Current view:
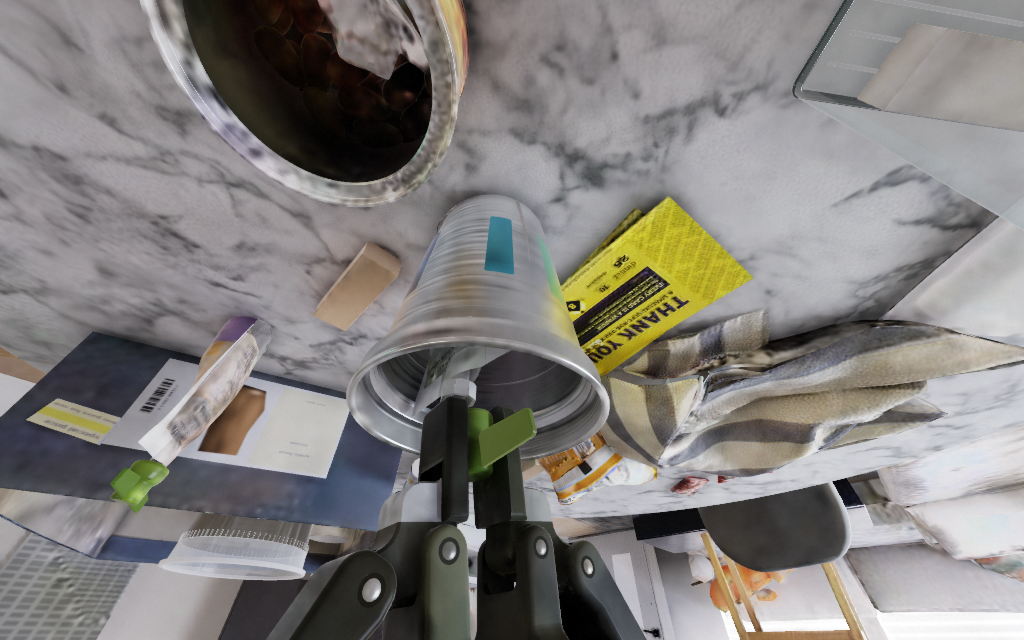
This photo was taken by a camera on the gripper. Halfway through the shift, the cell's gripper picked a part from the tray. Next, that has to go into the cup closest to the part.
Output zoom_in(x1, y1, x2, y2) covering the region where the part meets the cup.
zoom_in(320, 60, 800, 540)
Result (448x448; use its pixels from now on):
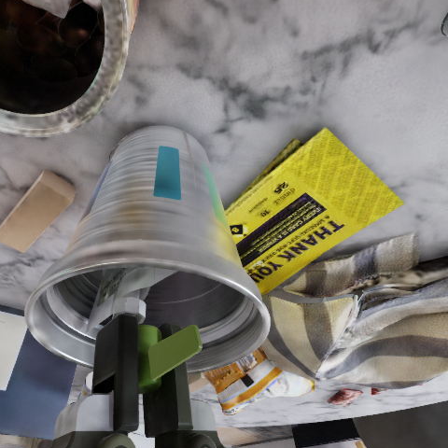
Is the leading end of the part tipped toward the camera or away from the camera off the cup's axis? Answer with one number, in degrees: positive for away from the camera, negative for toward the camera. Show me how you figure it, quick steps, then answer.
Leading end at (138, 331)
20 mm back along its center line: (143, 383)
If it were straight, that would be at (132, 383)
The difference has a component of 0.6 px away from the camera
At about 1.01 px/mm, that's 0.6 / 1.01 = 0.6 mm
Its rear end leans asin(0.6 / 20) = 2° that way, so its leading end points toward the camera
Answer: -2
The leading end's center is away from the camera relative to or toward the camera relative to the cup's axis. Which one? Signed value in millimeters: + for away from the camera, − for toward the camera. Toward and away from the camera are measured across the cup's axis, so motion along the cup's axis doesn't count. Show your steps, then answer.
Leading end at (138, 331), cup at (149, 334)
Gap along the axis ≈ 2.1 mm
Pushed straight in, it lands at (138, 327)
Its miss has a component of 6.6 px toward the camera
Scale that way ≈ 1.17 px/mm
Offset = 6.6 / 1.17 = 5.6 mm
Answer: -5.6
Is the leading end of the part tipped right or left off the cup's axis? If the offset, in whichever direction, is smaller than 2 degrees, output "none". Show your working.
Leading end at (138, 331)
20 mm back along its center line: (143, 383)
If it were straight, that would be at (132, 383)
The difference has a component of 10.1 px right
At about 2.8 px/mm, that's 10.1 / 2.8 = 3.6 mm
Its rear end leans asin(3.6 / 20) = 10° that way, so its leading end points left
Answer: Left
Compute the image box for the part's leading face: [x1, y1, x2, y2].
[116, 321, 159, 341]
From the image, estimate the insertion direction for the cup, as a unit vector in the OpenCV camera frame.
[0.00, -0.73, 0.68]
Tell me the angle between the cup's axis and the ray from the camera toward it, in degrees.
63
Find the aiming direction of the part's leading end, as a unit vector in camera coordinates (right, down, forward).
[-0.17, -0.76, 0.63]
